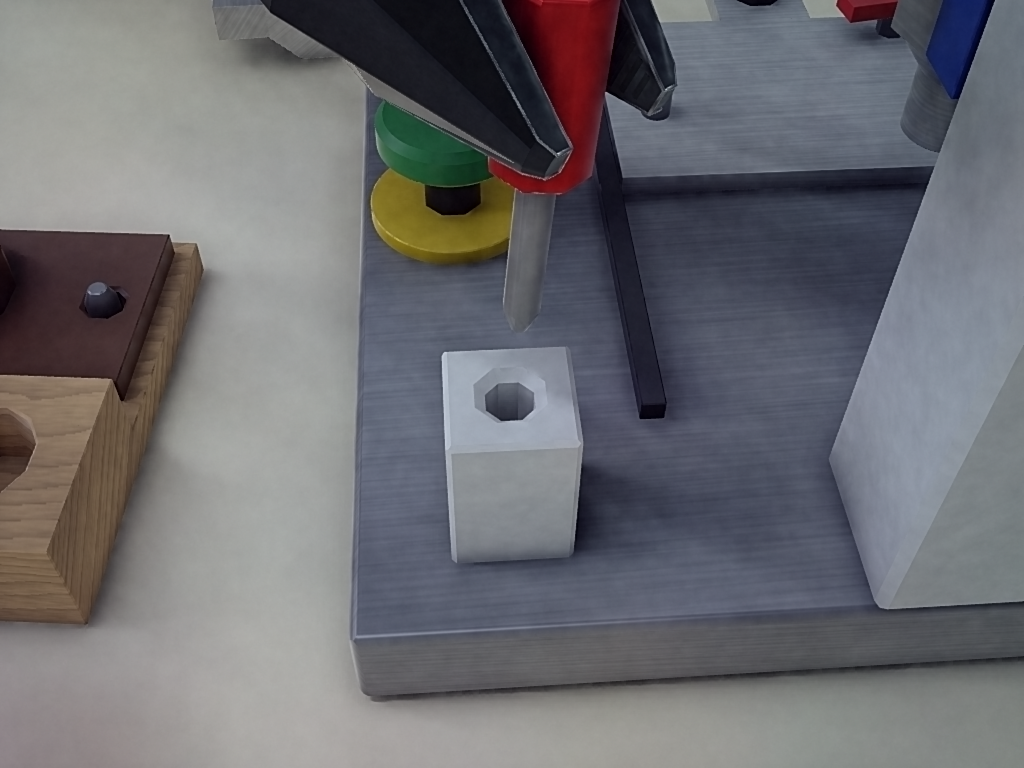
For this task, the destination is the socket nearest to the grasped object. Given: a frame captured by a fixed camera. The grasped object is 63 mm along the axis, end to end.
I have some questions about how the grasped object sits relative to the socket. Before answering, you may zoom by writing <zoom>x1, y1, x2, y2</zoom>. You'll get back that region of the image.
<zoom>370, 100, 720, 450</zoom>
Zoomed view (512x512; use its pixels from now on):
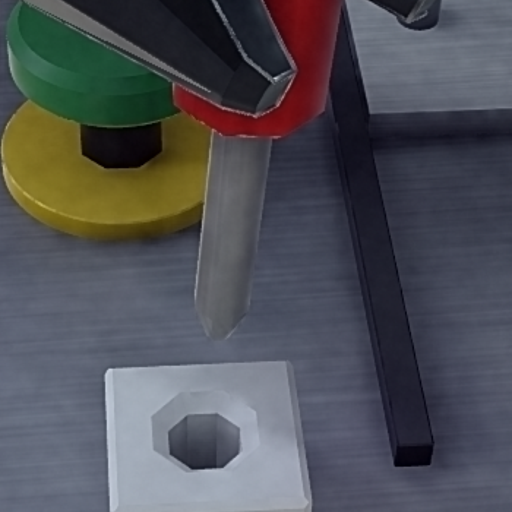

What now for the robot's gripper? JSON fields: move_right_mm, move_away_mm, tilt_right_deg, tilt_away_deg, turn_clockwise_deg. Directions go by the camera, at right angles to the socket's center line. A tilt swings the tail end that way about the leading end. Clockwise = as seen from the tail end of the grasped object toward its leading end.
{"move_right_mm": -1.3, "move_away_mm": -0.8, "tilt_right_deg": -4, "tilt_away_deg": -2, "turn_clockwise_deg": 0}

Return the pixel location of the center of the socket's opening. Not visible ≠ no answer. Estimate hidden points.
(205, 430)

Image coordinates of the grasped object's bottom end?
(217, 334)

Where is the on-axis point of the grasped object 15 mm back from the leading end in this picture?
(229, 234)

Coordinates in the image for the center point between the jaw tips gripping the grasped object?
(347, 30)

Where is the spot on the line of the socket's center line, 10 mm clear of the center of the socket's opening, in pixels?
(206, 375)

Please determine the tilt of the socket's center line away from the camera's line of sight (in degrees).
41

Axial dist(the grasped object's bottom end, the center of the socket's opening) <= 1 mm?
No

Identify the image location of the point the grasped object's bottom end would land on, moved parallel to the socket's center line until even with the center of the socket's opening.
(216, 425)

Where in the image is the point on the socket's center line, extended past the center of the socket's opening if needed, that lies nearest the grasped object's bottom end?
(206, 339)

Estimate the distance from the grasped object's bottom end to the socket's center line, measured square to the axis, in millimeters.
2
